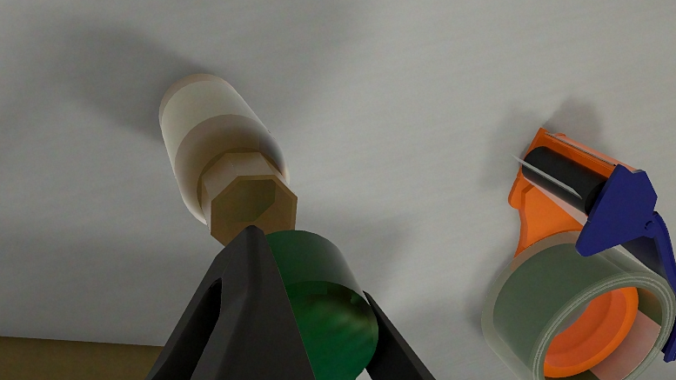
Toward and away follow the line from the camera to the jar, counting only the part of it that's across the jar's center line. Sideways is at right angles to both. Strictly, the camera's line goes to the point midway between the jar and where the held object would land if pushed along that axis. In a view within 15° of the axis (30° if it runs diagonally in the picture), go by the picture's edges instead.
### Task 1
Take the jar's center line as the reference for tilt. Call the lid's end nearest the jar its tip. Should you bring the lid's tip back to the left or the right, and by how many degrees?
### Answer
The left, 5°
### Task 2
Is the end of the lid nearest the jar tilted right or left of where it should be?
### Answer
right
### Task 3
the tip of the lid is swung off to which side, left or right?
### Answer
right
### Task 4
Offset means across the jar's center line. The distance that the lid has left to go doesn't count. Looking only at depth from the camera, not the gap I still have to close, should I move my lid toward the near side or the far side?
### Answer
Toward the near side.
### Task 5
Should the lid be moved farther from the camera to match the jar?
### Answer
No
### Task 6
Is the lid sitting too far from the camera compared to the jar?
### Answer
Yes
